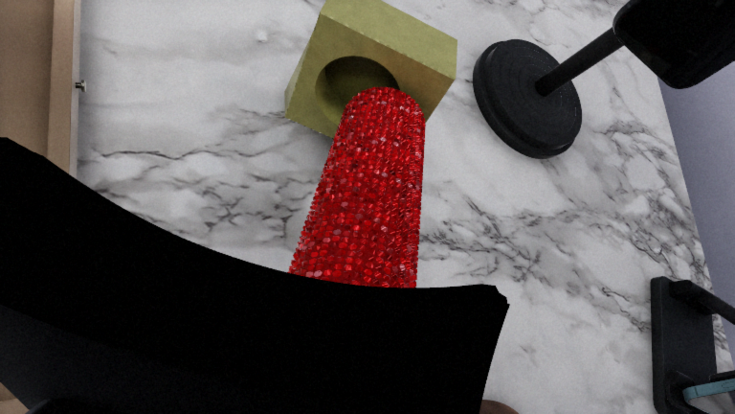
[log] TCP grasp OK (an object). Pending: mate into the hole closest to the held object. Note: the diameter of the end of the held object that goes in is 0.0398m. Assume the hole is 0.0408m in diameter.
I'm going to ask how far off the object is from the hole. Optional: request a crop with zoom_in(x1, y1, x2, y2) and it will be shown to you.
zoom_in(140, 0, 530, 390)
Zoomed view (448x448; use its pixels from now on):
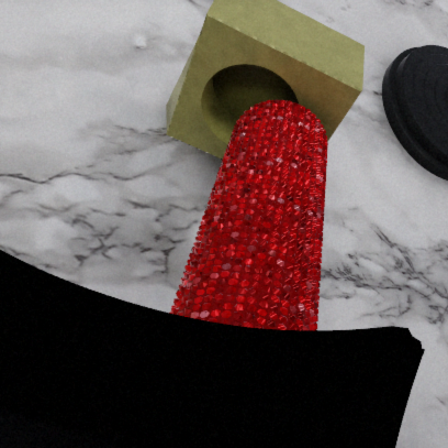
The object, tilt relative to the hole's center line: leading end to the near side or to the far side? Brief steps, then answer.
If it were straight, the object would be seen about 37° from end-on
It's seen about 32° from end-on
Its rear end leans 37 - 32 = 5° to the near side, so its leading end points to the far side
Answer: far side
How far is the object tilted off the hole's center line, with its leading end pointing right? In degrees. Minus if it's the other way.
-1
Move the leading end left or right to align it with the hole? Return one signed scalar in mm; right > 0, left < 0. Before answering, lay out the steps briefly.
Leading end at x=280, y=140, hole at x=250, y=111
Gap along the axis ≈ 3.8 mm
Pushed straight in, it lands at x=281, y=134
Its miss has a component of 36.6 px right
Scale that way ≈ 2.42 px/mm
Offset = 36.6 / 2.42 = 15.1 mm
Answer: -15.1
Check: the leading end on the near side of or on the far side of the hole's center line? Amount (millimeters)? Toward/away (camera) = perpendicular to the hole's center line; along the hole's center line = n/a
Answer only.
far side, 6.8 mm
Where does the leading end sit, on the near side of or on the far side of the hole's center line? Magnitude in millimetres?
far side, 6.8 mm
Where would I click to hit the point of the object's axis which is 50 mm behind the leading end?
x=264, y=218
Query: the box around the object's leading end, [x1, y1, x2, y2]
[235, 98, 325, 177]
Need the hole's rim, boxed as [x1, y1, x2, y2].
[201, 64, 299, 151]
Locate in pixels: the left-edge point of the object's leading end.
x=235, y=127
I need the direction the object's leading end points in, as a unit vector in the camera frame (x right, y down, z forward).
[0.13, -0.67, 0.73]
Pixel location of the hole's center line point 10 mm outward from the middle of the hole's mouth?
x=245, y=125
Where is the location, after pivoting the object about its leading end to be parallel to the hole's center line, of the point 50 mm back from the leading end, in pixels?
x=260, y=226
